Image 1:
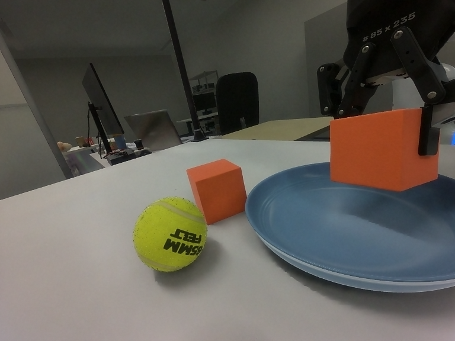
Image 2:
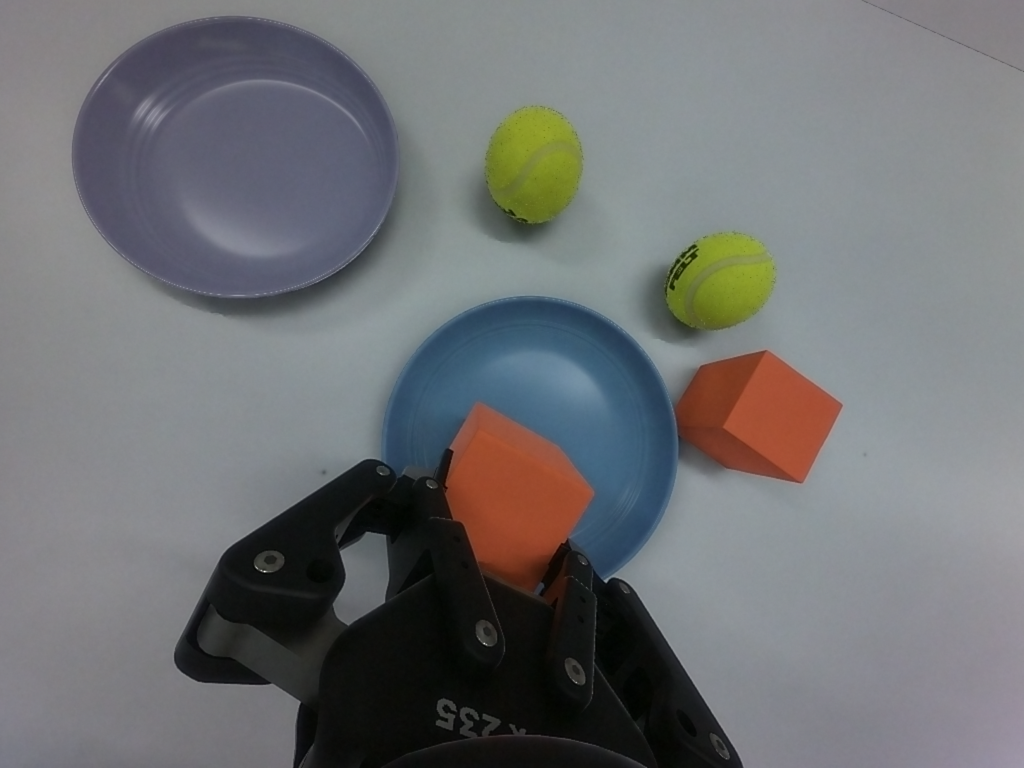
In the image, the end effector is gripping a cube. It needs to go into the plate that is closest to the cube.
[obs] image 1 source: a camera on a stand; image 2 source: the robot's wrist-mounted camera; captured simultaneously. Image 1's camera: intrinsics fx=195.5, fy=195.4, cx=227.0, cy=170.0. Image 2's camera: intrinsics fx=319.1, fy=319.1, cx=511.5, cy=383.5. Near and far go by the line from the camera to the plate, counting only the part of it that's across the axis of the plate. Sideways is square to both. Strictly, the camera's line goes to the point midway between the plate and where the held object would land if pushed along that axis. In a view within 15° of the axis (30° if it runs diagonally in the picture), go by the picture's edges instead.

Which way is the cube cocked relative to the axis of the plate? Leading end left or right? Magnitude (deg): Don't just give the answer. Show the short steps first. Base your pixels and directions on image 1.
Leading end at [379, 180]
50 mm back along its center line: [380, 127]
If it were straight, that would be at [383, 128]
The difference has a component of 1.4 px left
At about 1.42 px/mm, that's 1.4 / 1.42 = 1.0 mm
Its back end leans asin(1.0 / 50) = 1° that way, so its leading end points right
=> 1° right
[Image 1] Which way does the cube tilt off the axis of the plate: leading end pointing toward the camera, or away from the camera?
toward
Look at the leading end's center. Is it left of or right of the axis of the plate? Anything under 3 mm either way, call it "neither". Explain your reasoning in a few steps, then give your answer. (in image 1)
Leading end at [379, 180], plate at [343, 194]
Gap along the axis ≈ 10.9 mm
Pushed straight in, it lands at [379, 190]
Its miss has a component of 35.9 px right
Scale that way ≈ 1.22 px/mm
Offset = 35.9 / 1.22 = 29.4 mm
=> right
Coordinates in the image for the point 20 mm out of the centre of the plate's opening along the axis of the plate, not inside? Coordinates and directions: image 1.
[343, 176]
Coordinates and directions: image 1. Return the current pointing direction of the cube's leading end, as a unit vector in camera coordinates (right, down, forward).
[0.09, 0.99, 0.14]
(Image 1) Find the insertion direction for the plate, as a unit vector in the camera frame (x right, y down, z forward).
[0.19, 0.93, 0.32]
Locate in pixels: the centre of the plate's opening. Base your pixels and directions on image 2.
[537, 441]
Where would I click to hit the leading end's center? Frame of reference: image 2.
[493, 467]
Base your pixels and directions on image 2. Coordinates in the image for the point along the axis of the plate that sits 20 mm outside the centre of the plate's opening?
[542, 444]
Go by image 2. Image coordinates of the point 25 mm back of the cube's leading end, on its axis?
[496, 484]
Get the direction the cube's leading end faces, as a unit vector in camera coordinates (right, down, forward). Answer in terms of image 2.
[-0.12, -0.12, 0.99]
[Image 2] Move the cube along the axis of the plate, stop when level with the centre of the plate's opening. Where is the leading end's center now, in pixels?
[492, 464]
